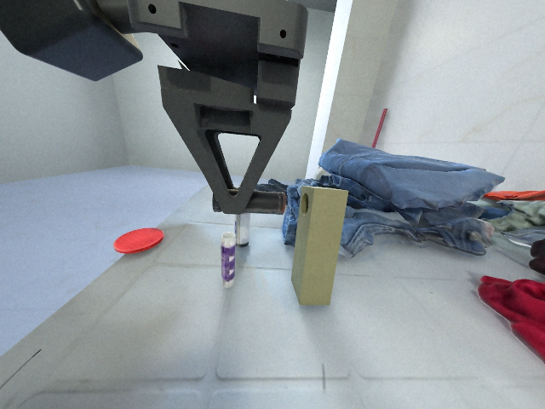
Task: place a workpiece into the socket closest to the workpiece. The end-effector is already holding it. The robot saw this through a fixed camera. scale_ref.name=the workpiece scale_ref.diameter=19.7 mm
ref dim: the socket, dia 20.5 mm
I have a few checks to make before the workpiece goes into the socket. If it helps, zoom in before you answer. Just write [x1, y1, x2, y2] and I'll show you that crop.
[200, 120, 370, 290]
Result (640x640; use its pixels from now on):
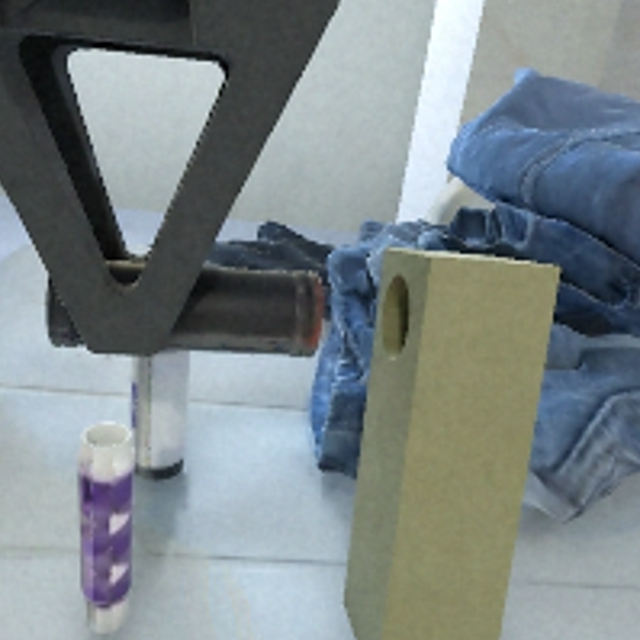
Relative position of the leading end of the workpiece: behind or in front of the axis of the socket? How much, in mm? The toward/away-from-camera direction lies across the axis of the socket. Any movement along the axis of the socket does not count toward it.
Hard to tell from this view: probably between 10.0 mm in front and 1.0 mm behind. I'd look again from closer, or from another side.
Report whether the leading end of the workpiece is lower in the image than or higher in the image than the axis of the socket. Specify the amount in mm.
Lower, 1.0 mm
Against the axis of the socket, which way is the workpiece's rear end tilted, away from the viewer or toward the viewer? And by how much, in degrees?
Toward, 1°
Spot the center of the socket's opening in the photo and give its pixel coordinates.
(395, 317)
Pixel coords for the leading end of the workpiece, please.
(314, 315)
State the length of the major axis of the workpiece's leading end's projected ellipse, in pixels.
86 px
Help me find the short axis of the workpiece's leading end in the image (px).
17 px
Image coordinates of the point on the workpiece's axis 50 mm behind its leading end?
(89, 303)
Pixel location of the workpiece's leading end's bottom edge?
(311, 358)
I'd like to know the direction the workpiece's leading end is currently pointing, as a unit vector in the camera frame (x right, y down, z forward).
[0.99, 0.05, 0.13]
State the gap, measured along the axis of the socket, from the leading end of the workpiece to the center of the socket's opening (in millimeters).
20.6 mm
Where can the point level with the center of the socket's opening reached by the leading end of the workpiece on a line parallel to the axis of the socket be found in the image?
(400, 321)
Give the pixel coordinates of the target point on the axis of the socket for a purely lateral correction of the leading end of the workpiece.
(310, 311)
